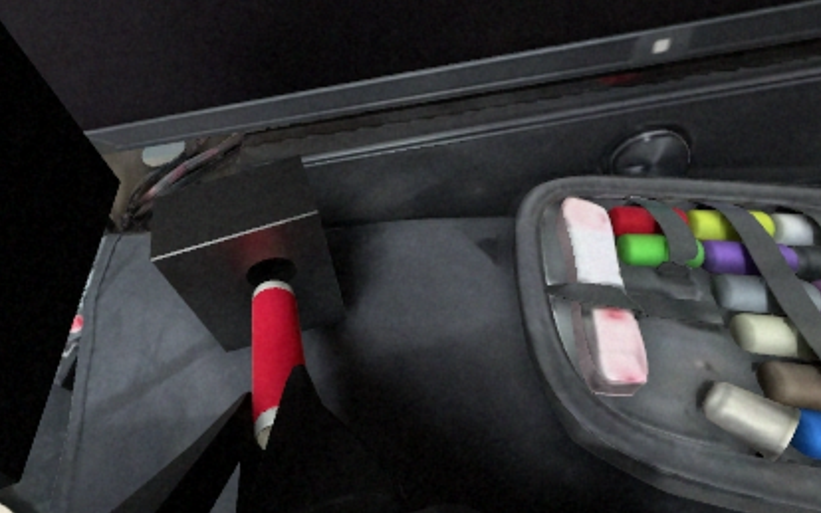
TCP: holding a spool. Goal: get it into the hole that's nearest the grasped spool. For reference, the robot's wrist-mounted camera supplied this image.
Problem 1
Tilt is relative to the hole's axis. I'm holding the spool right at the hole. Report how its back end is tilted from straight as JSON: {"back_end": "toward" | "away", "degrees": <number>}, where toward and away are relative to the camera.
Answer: {"back_end": "toward", "degrees": 17}
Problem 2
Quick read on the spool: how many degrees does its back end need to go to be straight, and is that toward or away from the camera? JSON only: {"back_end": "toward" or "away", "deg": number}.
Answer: {"back_end": "away", "deg": 17}
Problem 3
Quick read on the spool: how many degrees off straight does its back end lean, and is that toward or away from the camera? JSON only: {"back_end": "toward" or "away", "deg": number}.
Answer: {"back_end": "toward", "deg": 17}
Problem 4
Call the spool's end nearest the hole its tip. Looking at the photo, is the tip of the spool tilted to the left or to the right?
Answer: To the right.
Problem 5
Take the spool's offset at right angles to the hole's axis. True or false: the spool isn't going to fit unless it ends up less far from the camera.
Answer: True
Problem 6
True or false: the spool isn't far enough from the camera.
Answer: False
